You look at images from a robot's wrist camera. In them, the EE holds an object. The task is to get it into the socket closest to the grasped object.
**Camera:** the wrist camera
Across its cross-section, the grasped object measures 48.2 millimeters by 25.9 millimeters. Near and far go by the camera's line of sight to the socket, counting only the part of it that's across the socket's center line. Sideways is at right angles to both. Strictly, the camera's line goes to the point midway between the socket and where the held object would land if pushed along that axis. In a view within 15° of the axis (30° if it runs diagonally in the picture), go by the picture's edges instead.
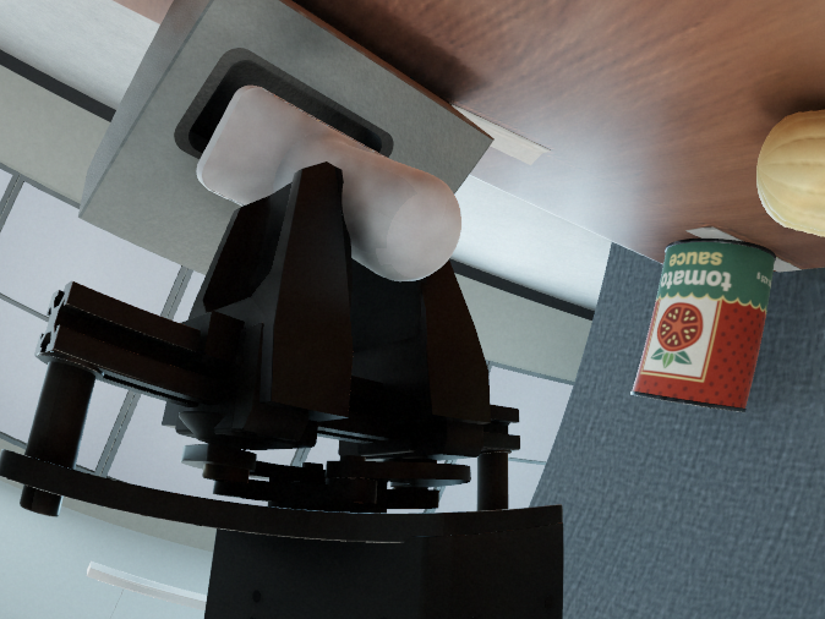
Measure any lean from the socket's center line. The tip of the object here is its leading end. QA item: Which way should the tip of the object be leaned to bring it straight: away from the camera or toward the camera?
The tip should be leaned 8° toward the camera.

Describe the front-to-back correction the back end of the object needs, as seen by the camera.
Leaning away from the camera

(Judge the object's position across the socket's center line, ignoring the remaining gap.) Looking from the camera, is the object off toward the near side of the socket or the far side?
Near side

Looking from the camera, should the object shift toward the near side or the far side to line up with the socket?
Far side

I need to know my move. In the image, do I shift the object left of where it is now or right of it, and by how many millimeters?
Right of it, 1.1 mm

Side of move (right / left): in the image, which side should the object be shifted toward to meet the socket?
Right

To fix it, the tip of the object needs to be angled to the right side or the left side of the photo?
It needs to be angled to the right side.
